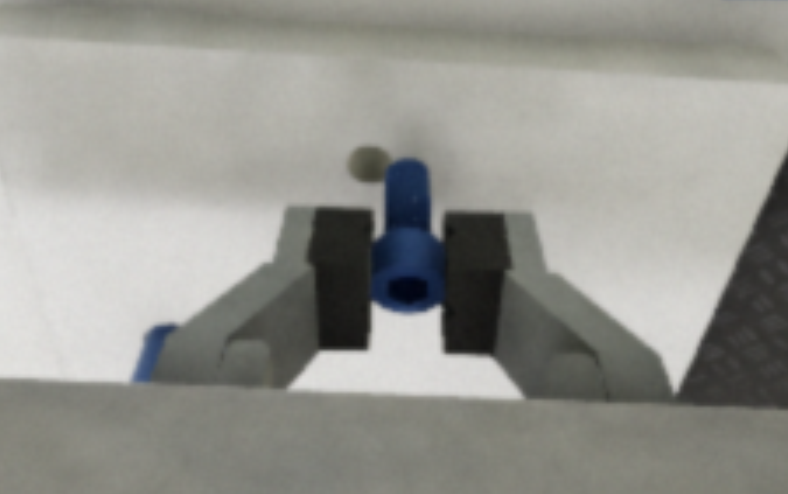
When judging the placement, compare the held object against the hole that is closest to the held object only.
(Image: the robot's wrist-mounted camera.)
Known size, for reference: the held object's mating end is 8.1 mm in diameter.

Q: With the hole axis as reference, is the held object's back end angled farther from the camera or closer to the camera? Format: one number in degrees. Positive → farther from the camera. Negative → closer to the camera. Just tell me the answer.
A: 4.7
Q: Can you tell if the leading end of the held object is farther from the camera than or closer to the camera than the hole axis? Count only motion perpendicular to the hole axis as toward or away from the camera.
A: Closer
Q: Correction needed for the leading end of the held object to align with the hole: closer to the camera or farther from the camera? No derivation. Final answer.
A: Farther
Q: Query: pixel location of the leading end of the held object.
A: (407, 172)
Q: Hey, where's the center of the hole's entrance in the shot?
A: (369, 165)
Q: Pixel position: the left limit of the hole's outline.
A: (346, 164)
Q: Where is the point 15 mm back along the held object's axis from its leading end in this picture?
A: (407, 231)
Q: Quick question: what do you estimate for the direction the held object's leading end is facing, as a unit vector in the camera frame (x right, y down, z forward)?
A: [0.05, -0.65, 0.76]
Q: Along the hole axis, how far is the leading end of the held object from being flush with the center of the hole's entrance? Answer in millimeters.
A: 4.8 mm
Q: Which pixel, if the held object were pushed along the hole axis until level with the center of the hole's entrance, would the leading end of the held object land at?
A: (407, 157)
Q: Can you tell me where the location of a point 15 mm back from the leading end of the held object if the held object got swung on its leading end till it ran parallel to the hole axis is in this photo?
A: (406, 226)
